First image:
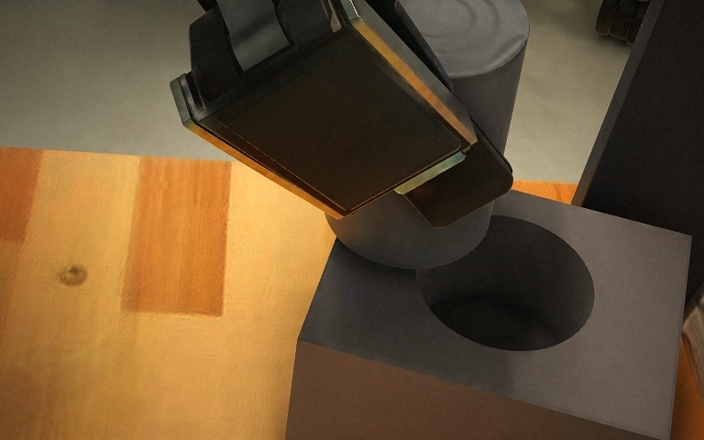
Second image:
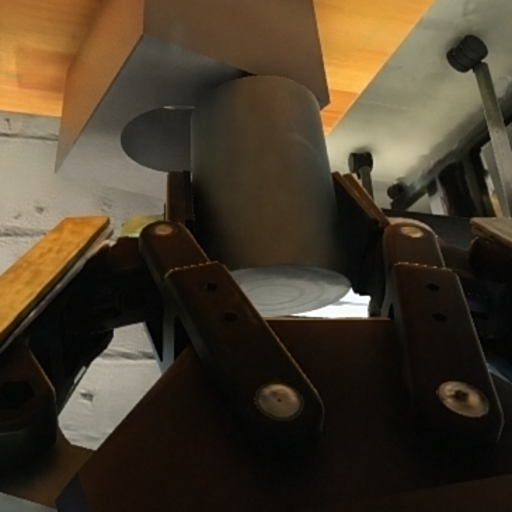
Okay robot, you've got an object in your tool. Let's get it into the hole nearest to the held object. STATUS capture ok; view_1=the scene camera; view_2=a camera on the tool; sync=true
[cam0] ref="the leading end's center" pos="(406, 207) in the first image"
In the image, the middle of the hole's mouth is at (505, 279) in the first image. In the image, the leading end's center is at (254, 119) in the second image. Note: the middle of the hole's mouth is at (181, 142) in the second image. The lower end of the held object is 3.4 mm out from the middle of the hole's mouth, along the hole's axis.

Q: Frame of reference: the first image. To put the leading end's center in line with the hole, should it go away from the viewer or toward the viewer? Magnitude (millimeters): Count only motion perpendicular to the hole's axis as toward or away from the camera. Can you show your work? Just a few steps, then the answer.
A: The first image: leading end at (406, 207), hole at (505, 279)
The second image: leading end at (254, 119), hole at (181, 142)
Let g be the gap along the axis, d the offset away from the first image's camera, and s the offset to the right in the first image
s ≈ -28.4 mm
In the first image it looks 10.8 mm out along the axis: 0.69 g + 0.72 d + 0.04 s = 10.8
In the second image it looks 24.5 mm across the axis (right is positive): 0.9 d - 0.44 s = 24.5
Solving: g = 3.4 mm, d = 13.3 mm
So: toward, 13.3 mm
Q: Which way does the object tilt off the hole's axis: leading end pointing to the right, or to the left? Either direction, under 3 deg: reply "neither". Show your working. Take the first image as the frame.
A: Leading end at (406, 207)
50 mm back along its center line: (428, 54)
If it were straight, that would be at (436, 54)
The difference has a component of 7.6 px to the left
At about 4.37 px/mm, that's 7.6 / 4.37 = 1.7 mm
Its tail end leans asin(1.7 / 50) = 2° that way, so its leading end points to the right
So: neither
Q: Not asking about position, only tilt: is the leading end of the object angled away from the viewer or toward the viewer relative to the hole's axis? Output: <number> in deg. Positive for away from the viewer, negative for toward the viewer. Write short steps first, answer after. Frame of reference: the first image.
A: Leading end at (406, 207)
50 mm back along its center line: (428, 54)
If it were straight, that would be at (436, 54)
The difference has a component of 1.7 px toward the viewer
At about 2.72 px/mm, that's 1.7 / 2.72 = 0.6 mm
Its tail end leans asin(0.6 / 50) = 1° that way, so its leading end points away from the viewer
So: +1
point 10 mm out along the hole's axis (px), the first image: (513, 252)
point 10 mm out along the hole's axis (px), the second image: (181, 166)
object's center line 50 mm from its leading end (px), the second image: (267, 257)
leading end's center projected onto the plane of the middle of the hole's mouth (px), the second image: (253, 110)
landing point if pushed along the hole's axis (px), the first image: (404, 216)
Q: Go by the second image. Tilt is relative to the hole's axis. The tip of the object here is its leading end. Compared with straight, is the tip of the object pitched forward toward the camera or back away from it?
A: The tip is pitched back away from the camera.
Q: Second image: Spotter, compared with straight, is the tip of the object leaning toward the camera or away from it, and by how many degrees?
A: Away from the camera, 2°
